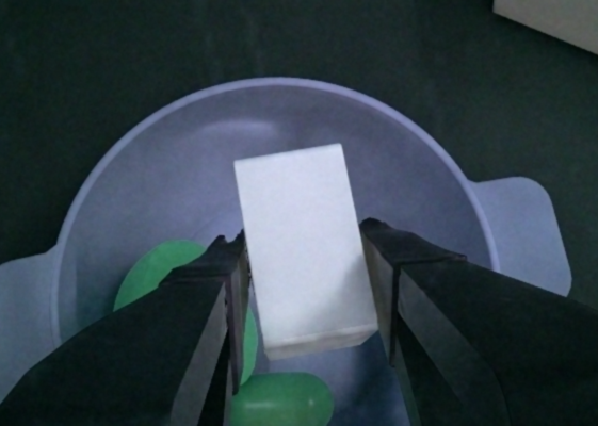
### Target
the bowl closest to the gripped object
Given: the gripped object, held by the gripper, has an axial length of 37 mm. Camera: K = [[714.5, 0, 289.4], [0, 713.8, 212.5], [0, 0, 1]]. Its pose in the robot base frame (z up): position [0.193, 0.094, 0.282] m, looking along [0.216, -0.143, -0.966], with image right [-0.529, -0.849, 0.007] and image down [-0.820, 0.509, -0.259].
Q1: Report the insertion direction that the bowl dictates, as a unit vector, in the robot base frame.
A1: [0.00, 0.00, -1.00]

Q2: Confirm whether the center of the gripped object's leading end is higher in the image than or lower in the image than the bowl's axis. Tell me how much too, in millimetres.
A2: 1.6 mm lower

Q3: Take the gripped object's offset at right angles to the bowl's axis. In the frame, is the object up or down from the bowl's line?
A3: It's down from the line in the frame.

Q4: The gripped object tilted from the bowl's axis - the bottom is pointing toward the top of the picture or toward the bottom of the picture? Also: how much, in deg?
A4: 0°

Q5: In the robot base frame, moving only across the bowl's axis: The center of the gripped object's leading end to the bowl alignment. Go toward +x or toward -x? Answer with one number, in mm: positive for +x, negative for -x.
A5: 4.5

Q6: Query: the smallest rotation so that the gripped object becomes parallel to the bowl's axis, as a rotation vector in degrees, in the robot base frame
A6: [0, 0, 0]

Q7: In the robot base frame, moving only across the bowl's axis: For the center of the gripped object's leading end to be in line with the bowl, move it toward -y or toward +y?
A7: +y

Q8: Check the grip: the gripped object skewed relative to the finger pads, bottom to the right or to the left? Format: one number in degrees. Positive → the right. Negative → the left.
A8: 0

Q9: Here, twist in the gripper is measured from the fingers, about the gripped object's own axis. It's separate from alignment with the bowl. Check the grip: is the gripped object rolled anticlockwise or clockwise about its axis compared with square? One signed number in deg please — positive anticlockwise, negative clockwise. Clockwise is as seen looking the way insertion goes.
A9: 7

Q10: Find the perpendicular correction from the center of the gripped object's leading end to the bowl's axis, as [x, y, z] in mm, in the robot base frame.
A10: [4.5, 4.2, 0.0]
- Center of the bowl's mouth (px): (276, 283)
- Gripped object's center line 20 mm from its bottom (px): (302, 258)
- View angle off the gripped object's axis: 10°
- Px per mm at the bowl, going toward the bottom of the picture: 3.8

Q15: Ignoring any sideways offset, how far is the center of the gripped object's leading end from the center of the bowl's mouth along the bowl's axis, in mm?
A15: Unclear from nearly end-on: about 17 to 36 mm. A look from the side would settle it.
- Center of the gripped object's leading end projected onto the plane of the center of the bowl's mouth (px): (299, 288)
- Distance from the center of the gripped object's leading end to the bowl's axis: 6.1 mm
